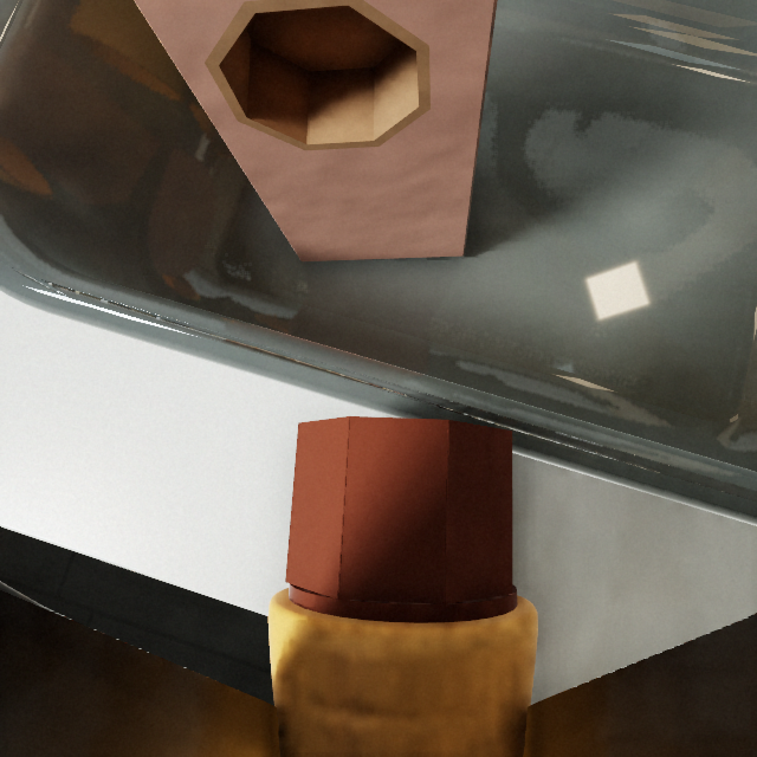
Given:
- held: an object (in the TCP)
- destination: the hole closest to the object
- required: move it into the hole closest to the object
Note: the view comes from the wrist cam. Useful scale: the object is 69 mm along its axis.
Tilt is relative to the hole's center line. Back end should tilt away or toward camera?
away
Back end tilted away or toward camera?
toward
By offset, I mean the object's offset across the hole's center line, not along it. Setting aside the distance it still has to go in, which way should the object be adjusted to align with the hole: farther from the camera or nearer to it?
Farther
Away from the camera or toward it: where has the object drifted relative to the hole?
Toward it
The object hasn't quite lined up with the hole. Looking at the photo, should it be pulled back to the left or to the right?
It should be pulled back to the left.
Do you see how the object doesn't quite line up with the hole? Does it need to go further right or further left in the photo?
It needs to go further left.
